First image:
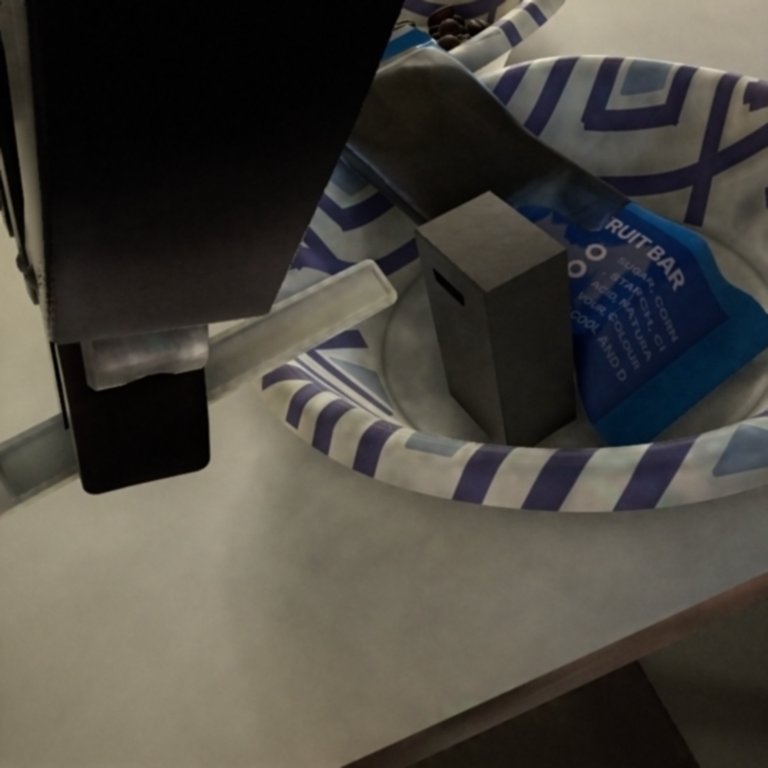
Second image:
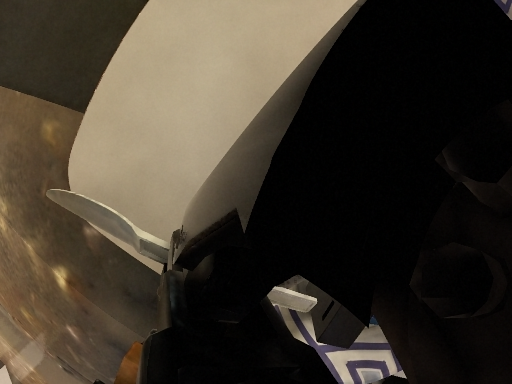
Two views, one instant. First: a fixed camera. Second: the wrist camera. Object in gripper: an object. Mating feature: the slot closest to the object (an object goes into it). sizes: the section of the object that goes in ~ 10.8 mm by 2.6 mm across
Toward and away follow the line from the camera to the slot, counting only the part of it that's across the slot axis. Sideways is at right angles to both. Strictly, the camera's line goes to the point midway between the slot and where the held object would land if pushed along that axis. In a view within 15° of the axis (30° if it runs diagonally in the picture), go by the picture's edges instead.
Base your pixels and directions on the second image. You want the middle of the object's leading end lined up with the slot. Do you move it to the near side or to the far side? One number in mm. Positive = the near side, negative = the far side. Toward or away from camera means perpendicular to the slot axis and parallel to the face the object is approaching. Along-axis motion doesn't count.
-7

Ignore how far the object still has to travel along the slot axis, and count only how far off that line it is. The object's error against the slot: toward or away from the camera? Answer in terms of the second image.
Toward
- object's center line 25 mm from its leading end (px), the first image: (270, 341)
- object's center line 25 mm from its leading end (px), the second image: (257, 288)
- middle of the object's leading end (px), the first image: (385, 279)

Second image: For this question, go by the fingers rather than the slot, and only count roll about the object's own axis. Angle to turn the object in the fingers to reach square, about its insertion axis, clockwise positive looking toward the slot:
-27°

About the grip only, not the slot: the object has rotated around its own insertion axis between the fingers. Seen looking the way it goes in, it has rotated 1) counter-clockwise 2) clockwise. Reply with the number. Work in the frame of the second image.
2
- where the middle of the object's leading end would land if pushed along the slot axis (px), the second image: (334, 312)
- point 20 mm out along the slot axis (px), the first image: (360, 334)
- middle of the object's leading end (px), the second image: (312, 305)
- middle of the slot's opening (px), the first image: (448, 287)
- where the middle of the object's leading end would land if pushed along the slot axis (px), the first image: (433, 253)

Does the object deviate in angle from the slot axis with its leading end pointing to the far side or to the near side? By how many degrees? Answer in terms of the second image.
near side, 1 deg
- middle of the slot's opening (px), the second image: (327, 310)

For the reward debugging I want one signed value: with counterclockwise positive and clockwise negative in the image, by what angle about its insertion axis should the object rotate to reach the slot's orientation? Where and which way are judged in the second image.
23°

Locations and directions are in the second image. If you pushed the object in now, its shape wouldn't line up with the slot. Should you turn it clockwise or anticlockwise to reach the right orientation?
Turn it anticlockwise.
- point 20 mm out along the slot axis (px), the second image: (288, 298)

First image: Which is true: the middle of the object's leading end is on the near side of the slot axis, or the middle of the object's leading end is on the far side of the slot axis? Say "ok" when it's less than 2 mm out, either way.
ok

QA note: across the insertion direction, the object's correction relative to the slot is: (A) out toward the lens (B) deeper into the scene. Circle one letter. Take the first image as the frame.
B
